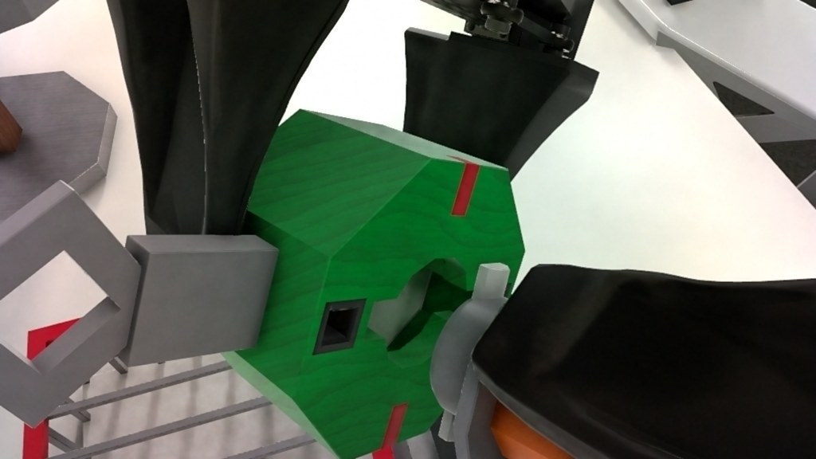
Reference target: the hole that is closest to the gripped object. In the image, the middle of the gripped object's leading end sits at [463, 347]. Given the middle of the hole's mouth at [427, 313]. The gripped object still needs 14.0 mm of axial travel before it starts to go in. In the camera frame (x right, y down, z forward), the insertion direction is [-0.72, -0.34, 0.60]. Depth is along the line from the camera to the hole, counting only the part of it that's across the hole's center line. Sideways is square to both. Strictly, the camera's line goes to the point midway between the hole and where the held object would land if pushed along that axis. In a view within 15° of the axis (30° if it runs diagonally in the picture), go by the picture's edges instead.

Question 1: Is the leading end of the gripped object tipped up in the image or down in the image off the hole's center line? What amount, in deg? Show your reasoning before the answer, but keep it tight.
Leading end at [463, 347]
10 mm back along its center line: [507, 368]
If it were straight, that would be at [505, 371]
The difference has a component of 3.9 px up in the image
At about 5.45 px/mm, that's 3.9 / 5.45 = 0.7 mm
Its rear end leans asin(0.7 / 10) = 4° that way, so its leading end points down in the image
Answer: 4° down
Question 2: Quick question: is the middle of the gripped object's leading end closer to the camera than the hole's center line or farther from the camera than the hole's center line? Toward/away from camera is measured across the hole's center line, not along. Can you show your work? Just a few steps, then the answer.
Leading end at [463, 347], hole at [427, 313]
Gap along the axis ≈ 14.0 mm
Pushed straight in, it lands at [411, 316]
Its miss has a component of 12.6 px closer to the camera
Scale that way ≈ 2.56 px/mm
Offset = 12.6 / 2.56 = 4.9 mm
Answer: closer
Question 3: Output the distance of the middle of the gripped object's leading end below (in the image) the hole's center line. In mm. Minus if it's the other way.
2.4
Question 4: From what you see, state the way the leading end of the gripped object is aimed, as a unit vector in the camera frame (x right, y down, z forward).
[-0.75, -0.27, 0.60]
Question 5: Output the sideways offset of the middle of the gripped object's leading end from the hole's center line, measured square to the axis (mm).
5.5
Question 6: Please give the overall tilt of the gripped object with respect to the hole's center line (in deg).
4
